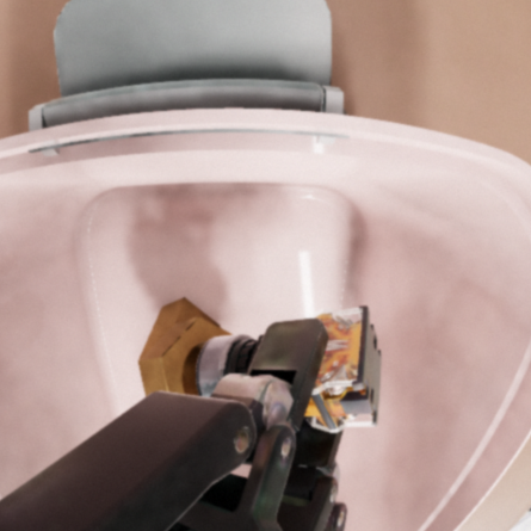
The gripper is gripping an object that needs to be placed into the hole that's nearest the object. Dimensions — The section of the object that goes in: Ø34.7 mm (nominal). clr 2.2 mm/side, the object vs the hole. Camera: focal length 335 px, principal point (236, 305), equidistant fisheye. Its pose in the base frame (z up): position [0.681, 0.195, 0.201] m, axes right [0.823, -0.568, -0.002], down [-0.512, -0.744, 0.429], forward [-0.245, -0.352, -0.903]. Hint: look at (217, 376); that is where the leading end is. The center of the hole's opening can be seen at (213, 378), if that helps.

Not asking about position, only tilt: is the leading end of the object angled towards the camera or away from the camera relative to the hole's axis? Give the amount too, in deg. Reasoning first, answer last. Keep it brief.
Leading end at (217, 376)
50 mm back along its center line: (328, 370)
If it were straight, that would be at (316, 364)
The difference has a component of 14.1 px away from the camera
At about 1.42 px/mm, that's 14.1 / 1.42 = 9.9 mm
Its tail end leans asin(9.9 / 50) = 11° that way, so its leading end points towards the camera
Answer: 11° towards
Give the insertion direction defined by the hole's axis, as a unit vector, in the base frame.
[-0.86, 0.00, -0.51]
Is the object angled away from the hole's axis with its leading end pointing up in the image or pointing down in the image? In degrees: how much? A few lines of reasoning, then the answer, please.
Leading end at (217, 376)
50 mm back along its center line: (328, 370)
If it were straight, that would be at (316, 364)
The difference has a component of 7.5 px down in the image
At about 2.83 px/mm, that's 7.5 / 2.83 = 2.7 mm
Its tail end leans asin(2.7 / 50) = 3° that way, so its leading end points up in the image
Answer: 3° up
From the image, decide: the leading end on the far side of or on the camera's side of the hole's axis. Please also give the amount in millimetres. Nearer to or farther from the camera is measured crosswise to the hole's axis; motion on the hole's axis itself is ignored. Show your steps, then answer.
Leading end at (217, 376), hole at (213, 378)
Gap along the axis ≈ 20.1 mm
Pushed straight in, it lands at (189, 379)
Its miss has a component of 23.2 px towards the camera
Scale that way ≈ 1.56 px/mm
Offset = 23.2 / 1.56 = 14.9 mm
Answer: 14.9 mm to the camera's side
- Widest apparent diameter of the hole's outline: 76 px
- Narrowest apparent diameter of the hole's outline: 58 px
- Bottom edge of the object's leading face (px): (219, 413)
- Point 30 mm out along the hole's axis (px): (257, 374)
